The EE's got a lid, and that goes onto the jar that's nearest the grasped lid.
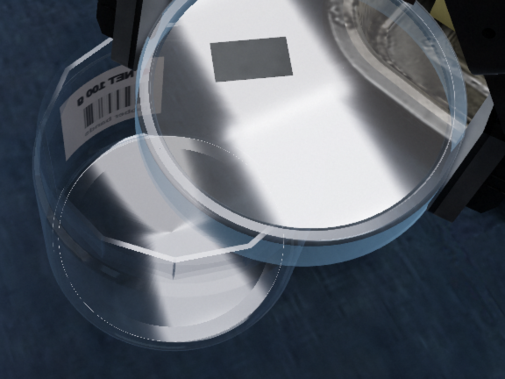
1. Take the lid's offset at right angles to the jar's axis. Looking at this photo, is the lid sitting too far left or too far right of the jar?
It's sitting too far right.
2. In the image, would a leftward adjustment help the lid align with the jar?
Yes
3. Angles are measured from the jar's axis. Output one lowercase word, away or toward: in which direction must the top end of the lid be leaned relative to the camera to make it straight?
away
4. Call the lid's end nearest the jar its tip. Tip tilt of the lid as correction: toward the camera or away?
As correction, the tip should be tilted 5° toward the camera.
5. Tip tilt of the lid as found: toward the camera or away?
As found, the tip is tilted 5° away from the camera.
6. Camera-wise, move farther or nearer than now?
Nearer
